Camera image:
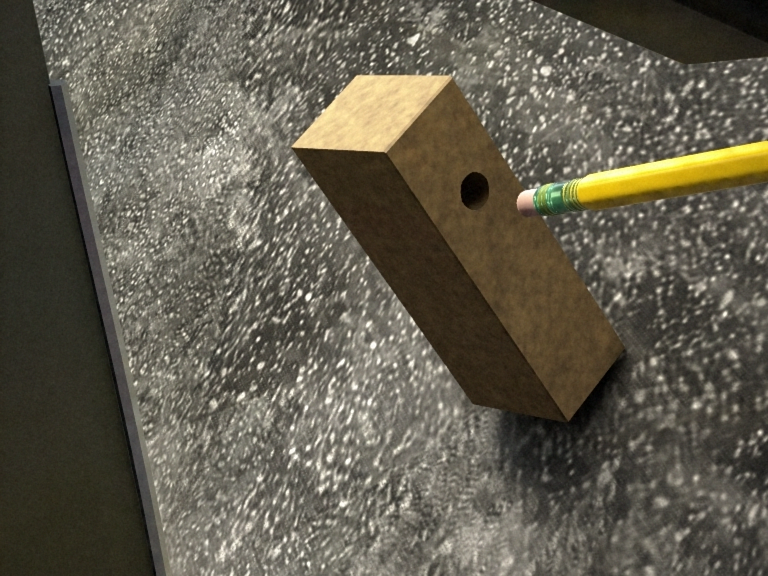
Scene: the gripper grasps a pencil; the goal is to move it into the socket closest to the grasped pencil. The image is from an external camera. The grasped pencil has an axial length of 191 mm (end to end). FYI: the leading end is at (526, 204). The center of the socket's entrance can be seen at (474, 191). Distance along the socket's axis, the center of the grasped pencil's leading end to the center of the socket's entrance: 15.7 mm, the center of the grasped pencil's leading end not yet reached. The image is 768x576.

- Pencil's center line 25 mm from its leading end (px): (592, 192)
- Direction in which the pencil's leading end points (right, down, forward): [-0.53, 0.07, 0.85]
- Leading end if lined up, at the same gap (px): (520, 194)
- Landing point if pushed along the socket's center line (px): (481, 200)

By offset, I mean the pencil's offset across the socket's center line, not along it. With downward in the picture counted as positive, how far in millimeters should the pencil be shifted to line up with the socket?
-2.2 mm

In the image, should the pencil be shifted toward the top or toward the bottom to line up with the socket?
Toward the top

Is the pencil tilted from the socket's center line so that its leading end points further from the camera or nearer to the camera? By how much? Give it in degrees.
7° further

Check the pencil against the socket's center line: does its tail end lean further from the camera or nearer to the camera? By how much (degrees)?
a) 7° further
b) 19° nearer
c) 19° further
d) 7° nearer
d

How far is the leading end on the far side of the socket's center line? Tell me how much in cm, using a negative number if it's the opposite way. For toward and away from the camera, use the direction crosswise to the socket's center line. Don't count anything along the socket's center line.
0.22

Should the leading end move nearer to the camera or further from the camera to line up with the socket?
Nearer
